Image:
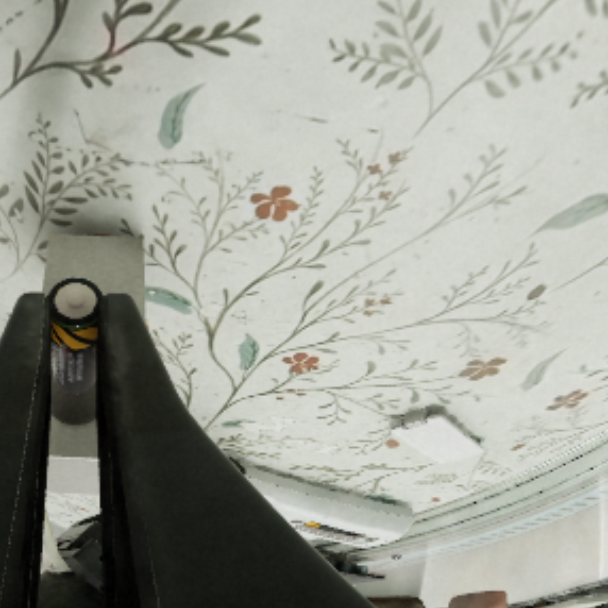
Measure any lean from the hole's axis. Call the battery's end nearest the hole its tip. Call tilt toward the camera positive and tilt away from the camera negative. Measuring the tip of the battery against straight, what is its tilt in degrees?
-6.4°
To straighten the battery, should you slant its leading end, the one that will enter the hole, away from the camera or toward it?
toward
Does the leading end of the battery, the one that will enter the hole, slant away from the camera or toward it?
away
